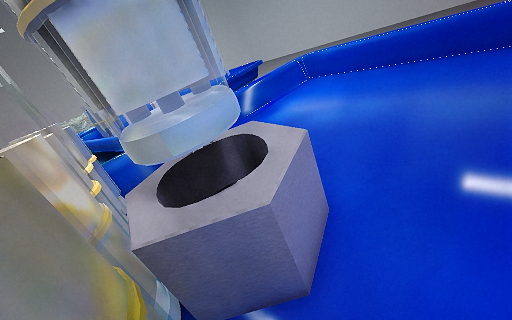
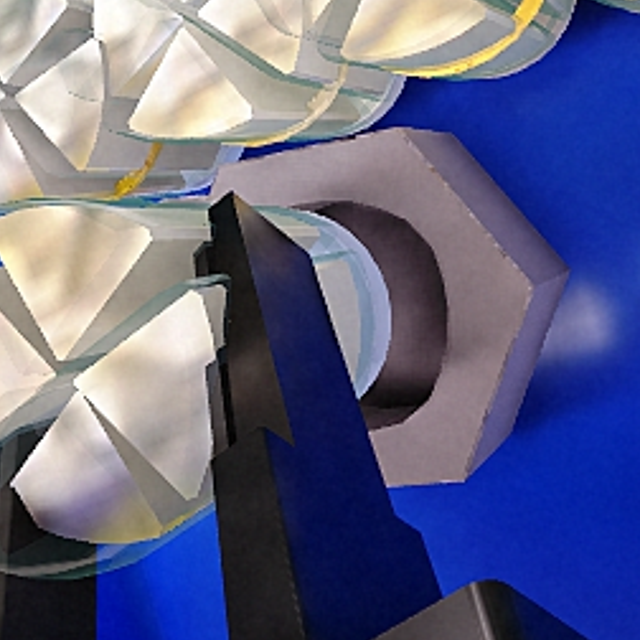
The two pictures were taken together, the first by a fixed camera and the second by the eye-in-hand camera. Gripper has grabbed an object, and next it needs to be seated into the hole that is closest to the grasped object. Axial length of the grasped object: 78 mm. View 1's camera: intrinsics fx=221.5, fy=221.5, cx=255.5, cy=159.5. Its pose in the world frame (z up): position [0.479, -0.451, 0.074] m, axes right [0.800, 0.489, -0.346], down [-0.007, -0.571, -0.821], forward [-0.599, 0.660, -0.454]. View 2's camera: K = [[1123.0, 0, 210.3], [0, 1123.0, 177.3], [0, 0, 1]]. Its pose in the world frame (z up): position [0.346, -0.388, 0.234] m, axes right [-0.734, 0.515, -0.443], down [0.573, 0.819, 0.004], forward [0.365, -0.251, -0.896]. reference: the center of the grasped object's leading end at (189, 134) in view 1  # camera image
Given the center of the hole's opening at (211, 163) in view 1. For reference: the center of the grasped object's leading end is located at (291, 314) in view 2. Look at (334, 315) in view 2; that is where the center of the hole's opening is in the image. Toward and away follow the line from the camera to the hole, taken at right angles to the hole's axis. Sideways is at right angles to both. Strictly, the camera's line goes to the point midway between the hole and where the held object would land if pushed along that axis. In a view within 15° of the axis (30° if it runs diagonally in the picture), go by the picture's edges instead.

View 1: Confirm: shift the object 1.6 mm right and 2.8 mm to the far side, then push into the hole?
Yes. It's already straight, so go ahead.
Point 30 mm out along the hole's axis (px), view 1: (167, 82)
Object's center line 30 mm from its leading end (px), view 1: (133, 33)
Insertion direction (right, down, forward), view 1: [0.35, 0.82, 0.45]
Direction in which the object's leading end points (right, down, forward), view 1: [0.35, 0.82, 0.46]
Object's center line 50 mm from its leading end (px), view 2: (147, 355)
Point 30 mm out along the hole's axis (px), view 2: (268, 337)
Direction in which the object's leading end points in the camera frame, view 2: [0.44, 0.00, 0.90]
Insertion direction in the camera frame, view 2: [0.44, 0.00, 0.90]
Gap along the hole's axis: 13.7 mm
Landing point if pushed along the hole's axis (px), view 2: (319, 306)
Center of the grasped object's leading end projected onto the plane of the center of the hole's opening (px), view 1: (208, 168)
